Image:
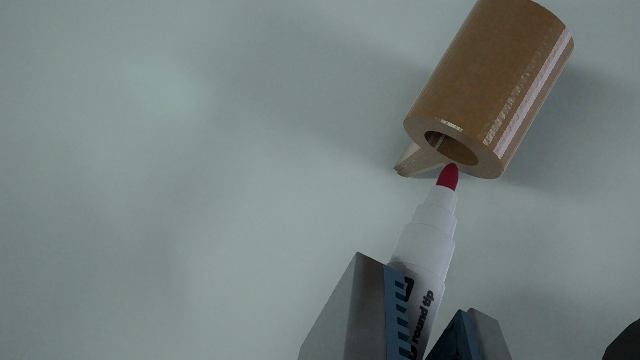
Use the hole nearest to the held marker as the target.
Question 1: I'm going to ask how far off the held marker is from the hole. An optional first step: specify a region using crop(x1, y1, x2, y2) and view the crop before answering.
crop(280, 100, 540, 360)
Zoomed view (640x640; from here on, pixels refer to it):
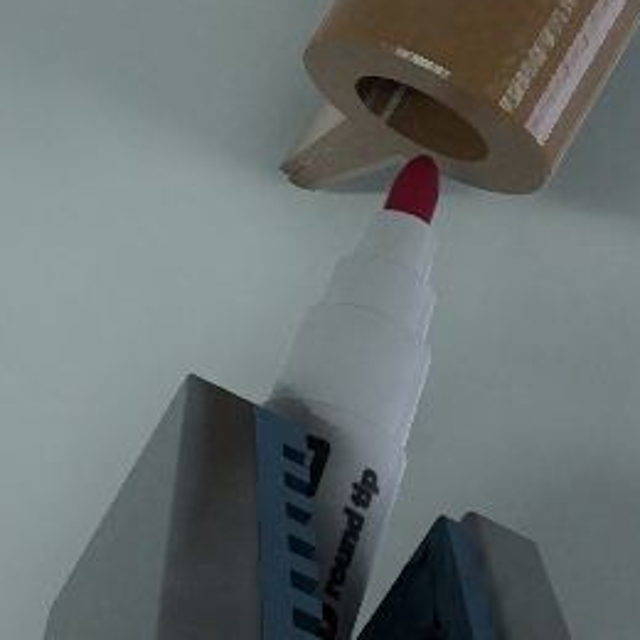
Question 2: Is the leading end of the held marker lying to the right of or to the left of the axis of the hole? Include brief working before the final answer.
Leading end at (427, 157), hole at (420, 119)
Gap along the axis ≈ 2.8 mm
Pushed straight in, it lands at (442, 130)
Its miss has a component of 24.8 px right
Scale that way ≈ 11.72 px/mm
Offset = 24.8 / 11.72 = 2.1 mm
Final answer: right
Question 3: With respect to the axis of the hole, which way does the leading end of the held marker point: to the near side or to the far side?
far side
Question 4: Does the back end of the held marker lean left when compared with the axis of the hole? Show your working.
Leading end at (427, 157)
30 mm back along its center line: (318, 471)
If it were straight, that would be at (248, 457)
The difference has a component of 64.8 px right
At about 12.67 px/mm, that's 64.8 / 12.67 = 5.1 mm
Its back end leans asin(5.1 / 30) = 10° that way, so its leading end points left
Final answer: no
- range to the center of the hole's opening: 14.5 cm
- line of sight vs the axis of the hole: 71 deg
